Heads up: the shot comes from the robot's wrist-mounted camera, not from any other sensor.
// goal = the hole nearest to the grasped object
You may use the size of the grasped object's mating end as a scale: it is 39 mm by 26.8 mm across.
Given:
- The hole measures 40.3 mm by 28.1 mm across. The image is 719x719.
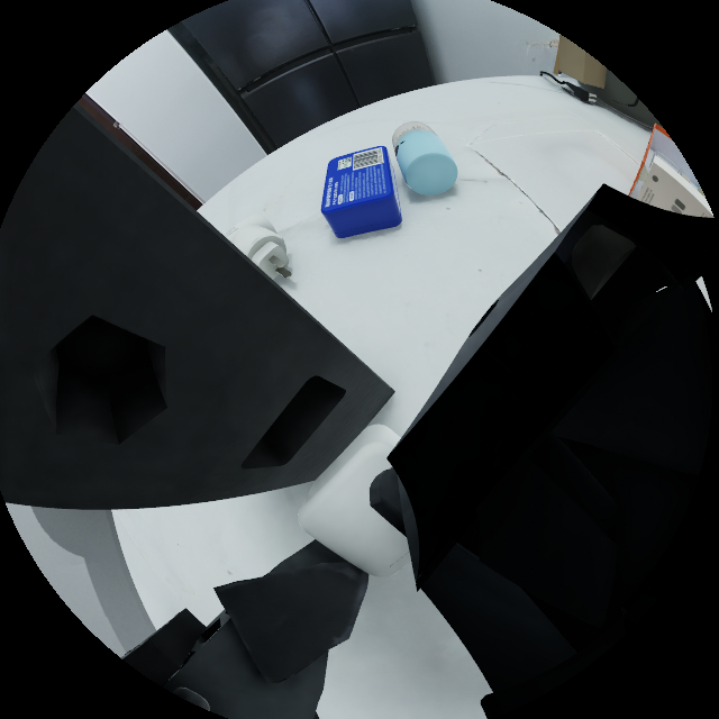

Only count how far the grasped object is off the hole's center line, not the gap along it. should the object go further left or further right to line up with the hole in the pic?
further left
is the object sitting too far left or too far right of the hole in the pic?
too far right
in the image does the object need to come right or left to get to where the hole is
left
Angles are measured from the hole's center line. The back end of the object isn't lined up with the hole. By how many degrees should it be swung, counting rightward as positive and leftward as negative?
-6°
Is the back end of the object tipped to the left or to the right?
right
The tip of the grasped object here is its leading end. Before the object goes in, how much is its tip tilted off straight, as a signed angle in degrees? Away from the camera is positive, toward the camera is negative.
-21°
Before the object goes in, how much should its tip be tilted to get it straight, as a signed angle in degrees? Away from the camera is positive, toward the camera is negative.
+21°
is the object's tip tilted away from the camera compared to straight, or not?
no
